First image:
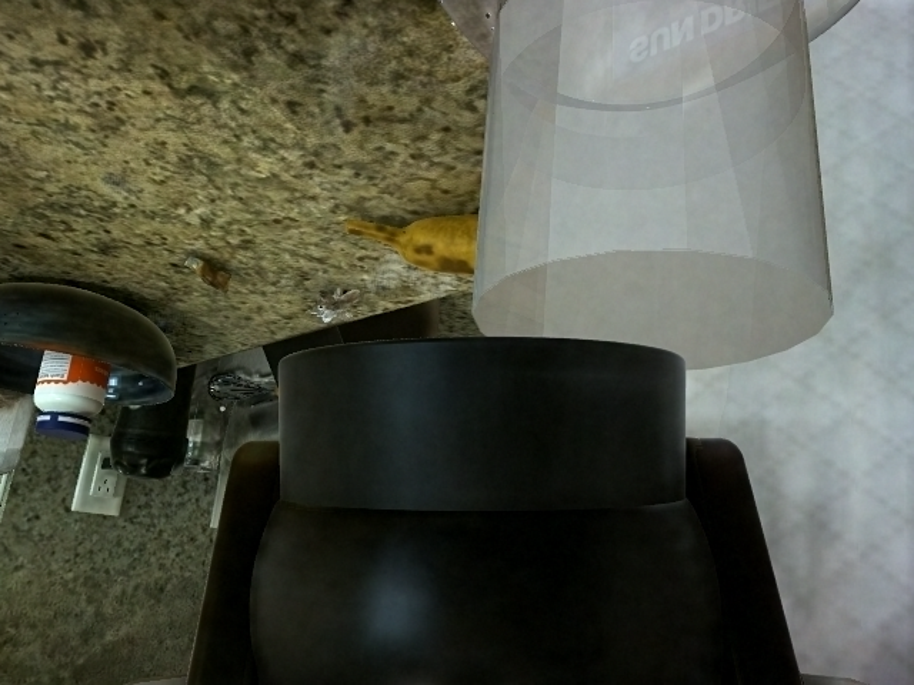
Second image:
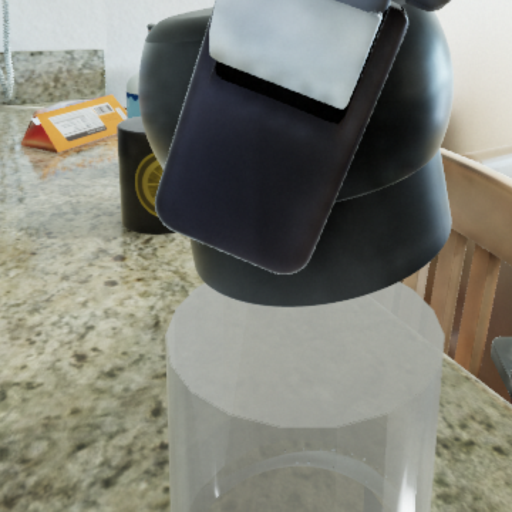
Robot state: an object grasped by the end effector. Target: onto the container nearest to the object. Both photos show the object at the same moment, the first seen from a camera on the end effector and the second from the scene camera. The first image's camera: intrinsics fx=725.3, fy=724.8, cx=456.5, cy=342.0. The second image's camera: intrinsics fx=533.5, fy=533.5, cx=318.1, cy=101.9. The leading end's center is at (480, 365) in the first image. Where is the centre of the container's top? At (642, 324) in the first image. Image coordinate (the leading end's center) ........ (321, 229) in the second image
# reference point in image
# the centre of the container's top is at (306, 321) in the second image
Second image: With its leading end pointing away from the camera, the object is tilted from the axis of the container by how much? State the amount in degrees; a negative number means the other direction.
3
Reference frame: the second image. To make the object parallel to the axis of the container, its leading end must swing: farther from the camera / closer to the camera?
closer
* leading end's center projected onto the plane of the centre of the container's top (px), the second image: (320, 261)
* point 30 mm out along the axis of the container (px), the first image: (643, 580)
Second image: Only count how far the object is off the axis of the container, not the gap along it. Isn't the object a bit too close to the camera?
No
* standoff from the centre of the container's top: 6.6 mm
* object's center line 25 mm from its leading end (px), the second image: (300, 101)
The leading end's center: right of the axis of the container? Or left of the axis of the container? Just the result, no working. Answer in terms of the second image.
right
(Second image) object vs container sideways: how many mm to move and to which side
2.1 mm, left
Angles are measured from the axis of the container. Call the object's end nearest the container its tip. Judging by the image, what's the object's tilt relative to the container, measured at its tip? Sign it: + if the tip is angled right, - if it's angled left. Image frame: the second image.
10°
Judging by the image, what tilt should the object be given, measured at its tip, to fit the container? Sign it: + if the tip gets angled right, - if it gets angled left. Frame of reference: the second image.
-10°
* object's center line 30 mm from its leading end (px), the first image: (482, 623)
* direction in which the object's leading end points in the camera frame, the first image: [0.00, -0.99, 0.15]
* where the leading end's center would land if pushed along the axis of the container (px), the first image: (483, 315)
